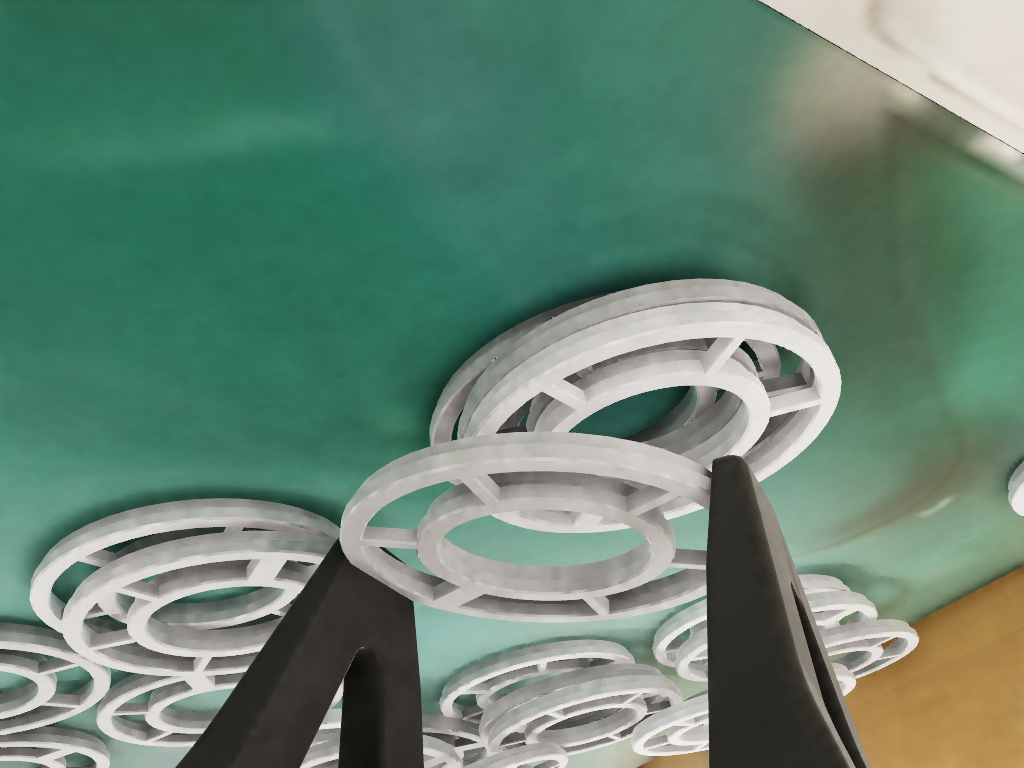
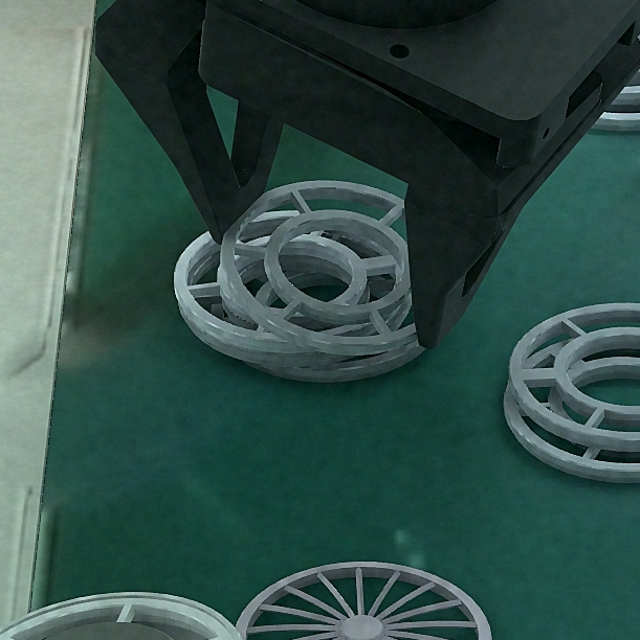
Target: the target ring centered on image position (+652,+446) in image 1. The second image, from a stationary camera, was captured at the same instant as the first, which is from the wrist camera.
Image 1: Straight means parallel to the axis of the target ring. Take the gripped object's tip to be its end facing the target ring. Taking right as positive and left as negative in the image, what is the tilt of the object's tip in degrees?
13.0°
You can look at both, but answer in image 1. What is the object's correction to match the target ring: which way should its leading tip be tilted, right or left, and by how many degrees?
Left, 13.0 degrees
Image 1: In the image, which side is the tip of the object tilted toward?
Right
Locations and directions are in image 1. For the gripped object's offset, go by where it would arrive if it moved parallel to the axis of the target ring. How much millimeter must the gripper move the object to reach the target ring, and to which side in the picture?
16.7 mm to the right
